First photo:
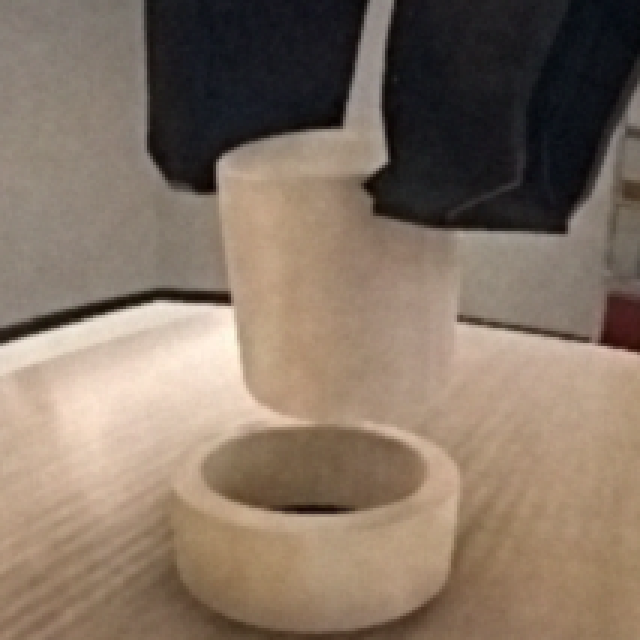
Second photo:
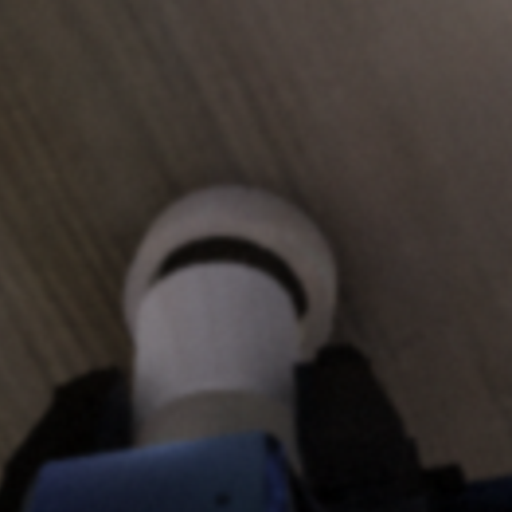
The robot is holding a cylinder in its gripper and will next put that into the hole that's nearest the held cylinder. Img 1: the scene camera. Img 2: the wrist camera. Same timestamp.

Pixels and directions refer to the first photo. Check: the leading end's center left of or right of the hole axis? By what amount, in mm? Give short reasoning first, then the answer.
Leading end at [348, 364], hole at [314, 460]
Gap along the axis ≈ 13.4 mm
Pushed straight in, it lands at [344, 454]
Its miss has a component of 29.8 px right
Scale that way ≈ 7.01 px/mm
Offset = 29.8 / 7.01 = 4.3 mm
Final answer: Right, 4.3 mm
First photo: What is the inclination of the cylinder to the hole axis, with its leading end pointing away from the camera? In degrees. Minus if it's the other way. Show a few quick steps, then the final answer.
If it were straight, the cylinder would be seen about 76° from end-on
It's seen about 60° from end-on
Its rear end leans 76 - 60 = 16° toward the camera, so its leading end points away from the camera
Final answer: 16
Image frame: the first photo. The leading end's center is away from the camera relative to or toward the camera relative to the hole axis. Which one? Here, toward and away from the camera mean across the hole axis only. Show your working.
The first photo: leading end at [348, 364], hole at [314, 460]
The second photo: leading end at [217, 322], hole at [226, 312]
Let g be the gap along the axis, d the offset away from the first photo's camera, and s the offset to the right in the first photo
s ≈ 4.3 mm
In the first photo it looks 13.5 mm out along the axis: 0.93 g + 0.38 d - 0.01 s = 13.5
In the second photo it looks -1.1 mm across the axis (right is positive): -0.93 d + 0.38 s = -1.1
Solving: g = 13.4 mm, d = 2.9 mm
Final answer: Away
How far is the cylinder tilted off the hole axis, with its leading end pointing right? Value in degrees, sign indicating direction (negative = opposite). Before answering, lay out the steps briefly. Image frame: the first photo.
Leading end at [348, 364]
30 mm back along its center line: [339, 148]
If it were straight, that would be at [361, 144]
The difference has a component of 21.7 px left
At about 8.2 px/mm, that's 21.7 / 8.2 = 2.6 mm
Its rear end leans asin(2.6 / 30) = 5° that way, so its leading end points right
Final answer: 5
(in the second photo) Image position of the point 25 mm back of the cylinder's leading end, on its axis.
[220, 424]
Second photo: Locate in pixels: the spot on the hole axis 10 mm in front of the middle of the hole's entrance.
[218, 337]
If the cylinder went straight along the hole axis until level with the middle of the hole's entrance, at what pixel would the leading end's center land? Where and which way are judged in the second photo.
[228, 288]
